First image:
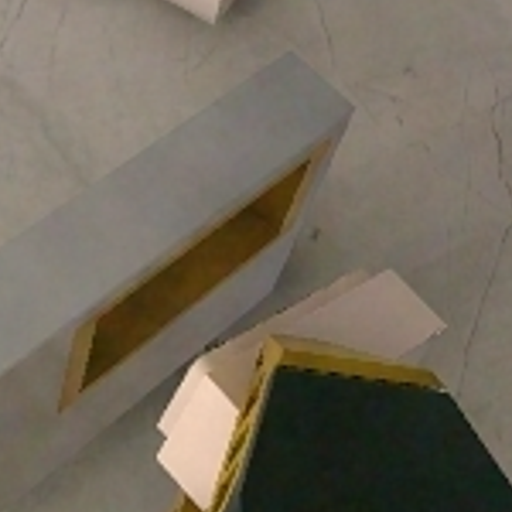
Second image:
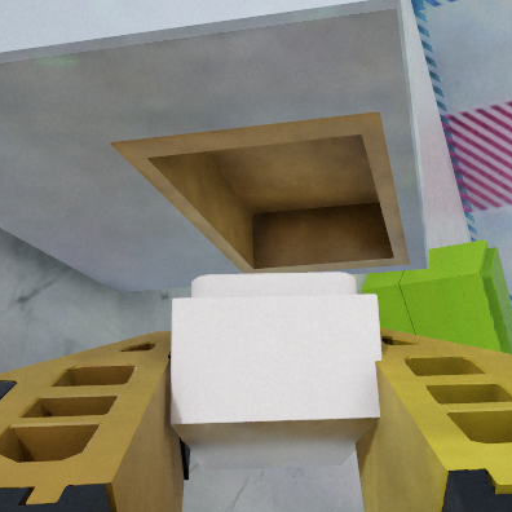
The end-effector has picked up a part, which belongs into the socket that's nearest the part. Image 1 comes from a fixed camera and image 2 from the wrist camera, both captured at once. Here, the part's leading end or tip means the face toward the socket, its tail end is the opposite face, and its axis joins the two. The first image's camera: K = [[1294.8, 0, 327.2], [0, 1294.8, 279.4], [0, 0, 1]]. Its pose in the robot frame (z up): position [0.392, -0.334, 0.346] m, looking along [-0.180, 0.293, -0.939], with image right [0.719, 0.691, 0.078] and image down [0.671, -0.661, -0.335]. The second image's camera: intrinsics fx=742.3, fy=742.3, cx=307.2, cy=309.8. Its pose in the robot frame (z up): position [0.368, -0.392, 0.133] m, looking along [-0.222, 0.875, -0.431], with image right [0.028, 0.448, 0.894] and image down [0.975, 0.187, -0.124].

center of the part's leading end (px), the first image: [263, 343]
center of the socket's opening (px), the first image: [197, 273]
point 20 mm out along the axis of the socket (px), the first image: [260, 333]
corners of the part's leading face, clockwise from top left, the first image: [194, 358], [366, 263], [320, 331], [153, 430]
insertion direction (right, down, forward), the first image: [-0.72, -0.67, 0.18]
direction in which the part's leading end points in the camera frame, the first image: [-0.67, -0.70, 0.25]
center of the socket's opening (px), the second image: [294, 217]
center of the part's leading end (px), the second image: [272, 325]
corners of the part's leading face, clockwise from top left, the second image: [189, 273], [358, 270], [327, 360], [213, 363]
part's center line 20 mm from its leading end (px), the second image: [275, 427]
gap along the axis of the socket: 21 mm
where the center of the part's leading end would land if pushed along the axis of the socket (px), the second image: [270, 222]
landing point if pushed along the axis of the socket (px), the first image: [198, 280]
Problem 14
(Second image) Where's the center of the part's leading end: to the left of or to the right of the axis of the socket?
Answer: left
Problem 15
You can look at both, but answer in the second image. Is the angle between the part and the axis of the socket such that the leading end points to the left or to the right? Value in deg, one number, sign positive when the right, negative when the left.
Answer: -1
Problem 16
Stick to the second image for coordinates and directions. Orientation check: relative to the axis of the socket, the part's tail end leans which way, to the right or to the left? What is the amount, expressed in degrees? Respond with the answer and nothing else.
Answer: right, 1 degree
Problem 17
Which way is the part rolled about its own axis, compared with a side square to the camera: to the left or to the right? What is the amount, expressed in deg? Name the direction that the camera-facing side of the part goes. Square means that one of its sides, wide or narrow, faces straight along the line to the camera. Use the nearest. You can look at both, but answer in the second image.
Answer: right, 1 degree
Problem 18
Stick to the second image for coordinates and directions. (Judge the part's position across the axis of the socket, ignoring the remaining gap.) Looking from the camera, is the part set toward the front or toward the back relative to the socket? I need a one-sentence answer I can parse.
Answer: It is set toward the back.
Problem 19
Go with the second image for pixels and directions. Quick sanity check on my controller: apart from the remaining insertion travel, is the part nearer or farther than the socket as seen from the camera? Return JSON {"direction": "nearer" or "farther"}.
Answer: {"direction": "farther"}
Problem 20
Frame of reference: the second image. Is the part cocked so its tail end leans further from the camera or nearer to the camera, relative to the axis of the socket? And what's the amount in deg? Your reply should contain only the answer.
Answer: nearer, 5 degrees
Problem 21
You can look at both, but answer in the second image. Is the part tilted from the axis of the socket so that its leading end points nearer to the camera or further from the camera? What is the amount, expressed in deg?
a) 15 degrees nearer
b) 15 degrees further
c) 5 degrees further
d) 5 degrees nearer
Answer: c
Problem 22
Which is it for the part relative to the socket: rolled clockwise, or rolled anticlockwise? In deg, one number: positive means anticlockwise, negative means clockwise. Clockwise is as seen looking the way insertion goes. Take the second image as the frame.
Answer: -14
